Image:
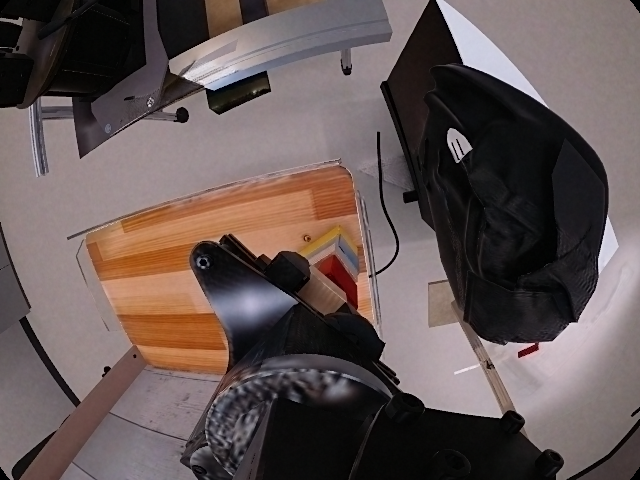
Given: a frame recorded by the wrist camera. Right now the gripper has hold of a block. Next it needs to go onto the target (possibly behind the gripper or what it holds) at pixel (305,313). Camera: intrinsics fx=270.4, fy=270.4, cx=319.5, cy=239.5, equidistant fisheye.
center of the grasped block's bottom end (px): (310,296)
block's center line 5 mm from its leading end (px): (309,299)
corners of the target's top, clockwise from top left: (255,316), (330,272), (359,309), (284,346)
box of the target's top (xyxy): [255, 272, 359, 346]
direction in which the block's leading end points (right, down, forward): [0.04, -0.15, 0.99]
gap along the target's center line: 7.5 mm
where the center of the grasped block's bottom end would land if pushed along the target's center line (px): (312,289)

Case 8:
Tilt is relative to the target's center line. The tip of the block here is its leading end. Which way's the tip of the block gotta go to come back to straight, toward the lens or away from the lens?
Toward

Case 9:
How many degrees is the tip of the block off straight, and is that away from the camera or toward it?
11°, away from the camera

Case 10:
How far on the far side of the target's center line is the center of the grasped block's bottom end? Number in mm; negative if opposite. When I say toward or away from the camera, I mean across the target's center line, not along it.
-18.6

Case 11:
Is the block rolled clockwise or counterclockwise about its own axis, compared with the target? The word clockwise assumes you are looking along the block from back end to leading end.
counterclockwise
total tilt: 11°
